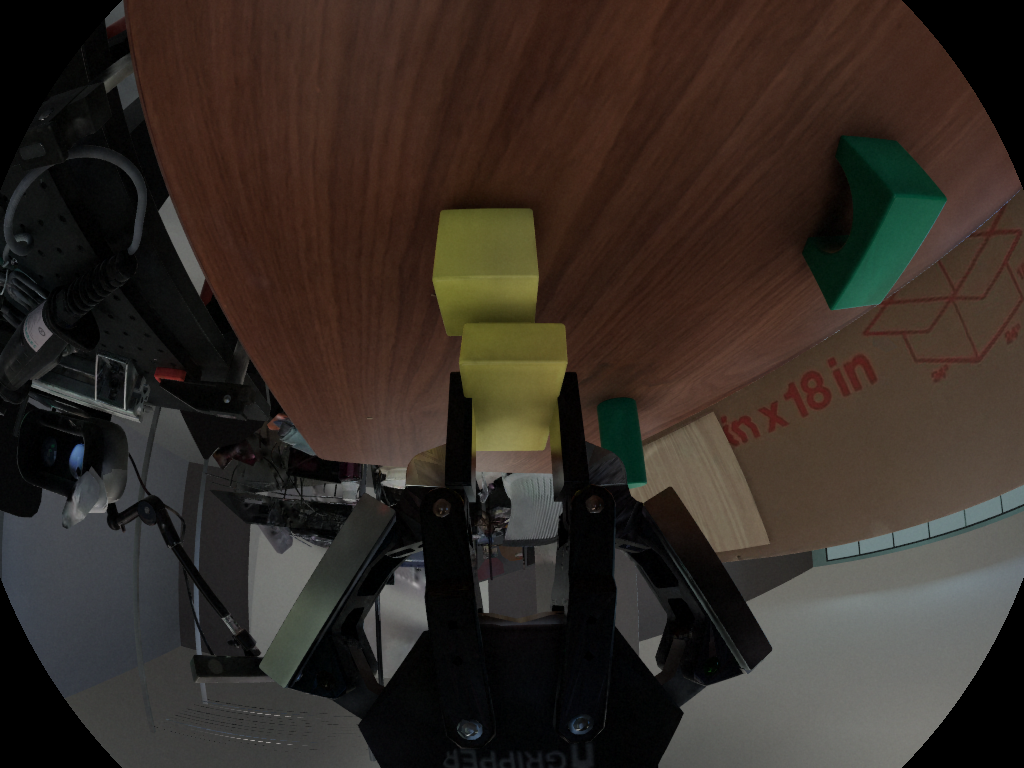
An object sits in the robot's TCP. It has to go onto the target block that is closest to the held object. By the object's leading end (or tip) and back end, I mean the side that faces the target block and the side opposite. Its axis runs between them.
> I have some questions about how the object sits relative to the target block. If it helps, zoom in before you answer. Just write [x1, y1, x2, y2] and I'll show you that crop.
[390, 220, 620, 450]
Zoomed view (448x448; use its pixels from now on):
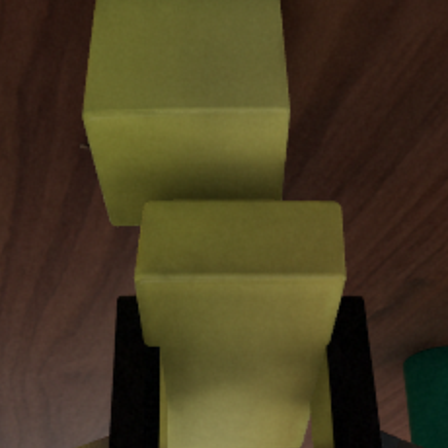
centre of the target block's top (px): (190, 176)
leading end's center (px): (237, 310)
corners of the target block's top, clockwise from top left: (79, 117), (295, 112), (280, 226), (107, 230)
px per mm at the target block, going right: 6.7
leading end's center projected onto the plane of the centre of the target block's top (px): (236, 265)

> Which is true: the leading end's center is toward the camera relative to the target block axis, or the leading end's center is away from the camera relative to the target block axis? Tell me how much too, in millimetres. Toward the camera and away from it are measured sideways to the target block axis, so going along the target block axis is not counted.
away, 28.3 mm

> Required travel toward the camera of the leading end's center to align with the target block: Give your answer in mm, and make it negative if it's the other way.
+28.3

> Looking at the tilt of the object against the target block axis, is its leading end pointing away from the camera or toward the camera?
away

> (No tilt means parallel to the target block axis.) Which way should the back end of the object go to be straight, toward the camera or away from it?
Away from the camera, by 8.0°.

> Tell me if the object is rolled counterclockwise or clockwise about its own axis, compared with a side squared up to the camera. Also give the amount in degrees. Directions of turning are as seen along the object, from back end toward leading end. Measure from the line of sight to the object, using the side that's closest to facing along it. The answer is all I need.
clockwise, 2.3°
